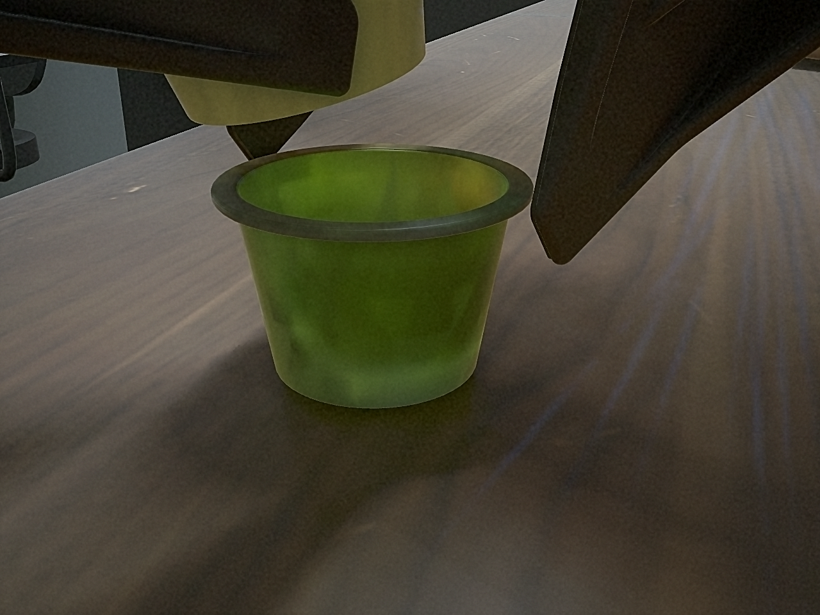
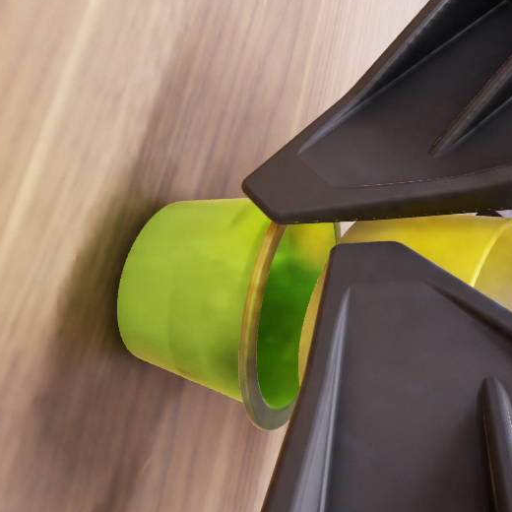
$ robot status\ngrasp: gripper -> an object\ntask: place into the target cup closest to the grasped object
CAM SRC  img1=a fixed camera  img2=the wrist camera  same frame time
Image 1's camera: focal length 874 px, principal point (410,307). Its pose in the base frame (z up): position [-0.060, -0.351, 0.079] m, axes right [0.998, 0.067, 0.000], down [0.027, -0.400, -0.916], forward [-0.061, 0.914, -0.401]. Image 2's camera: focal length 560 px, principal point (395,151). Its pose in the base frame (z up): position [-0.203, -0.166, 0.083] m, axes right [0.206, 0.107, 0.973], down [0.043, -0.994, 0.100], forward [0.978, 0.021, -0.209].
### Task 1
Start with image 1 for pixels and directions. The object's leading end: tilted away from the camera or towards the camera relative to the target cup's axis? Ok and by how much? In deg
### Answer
Away, 3.9 degrees
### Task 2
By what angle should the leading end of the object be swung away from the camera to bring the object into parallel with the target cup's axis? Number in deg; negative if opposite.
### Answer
-3.9
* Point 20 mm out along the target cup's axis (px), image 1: (371,63)
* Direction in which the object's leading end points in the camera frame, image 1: [0.22, 0.86, 0.47]
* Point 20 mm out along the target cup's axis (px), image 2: (385,313)
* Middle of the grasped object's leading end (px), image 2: (358,307)
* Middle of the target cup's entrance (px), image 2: (303,300)
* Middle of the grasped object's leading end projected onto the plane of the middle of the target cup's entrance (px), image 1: (311,173)
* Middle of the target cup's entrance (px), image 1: (373,179)
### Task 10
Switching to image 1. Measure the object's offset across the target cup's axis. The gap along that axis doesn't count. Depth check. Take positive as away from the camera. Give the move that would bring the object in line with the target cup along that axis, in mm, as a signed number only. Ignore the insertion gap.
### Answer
-5.2
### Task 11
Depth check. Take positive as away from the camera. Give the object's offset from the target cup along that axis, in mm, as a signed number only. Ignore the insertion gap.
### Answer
+5.2
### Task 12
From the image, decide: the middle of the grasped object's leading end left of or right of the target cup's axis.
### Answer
Left
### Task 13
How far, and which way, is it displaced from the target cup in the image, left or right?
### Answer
11.0 mm left
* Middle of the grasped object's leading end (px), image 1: (306,81)
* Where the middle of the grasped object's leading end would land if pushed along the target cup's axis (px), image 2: (286,295)
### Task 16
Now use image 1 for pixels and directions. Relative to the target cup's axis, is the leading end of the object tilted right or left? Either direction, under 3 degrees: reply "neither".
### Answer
Right
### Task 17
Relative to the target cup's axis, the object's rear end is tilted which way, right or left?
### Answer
Left
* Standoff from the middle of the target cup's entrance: 16.3 mm
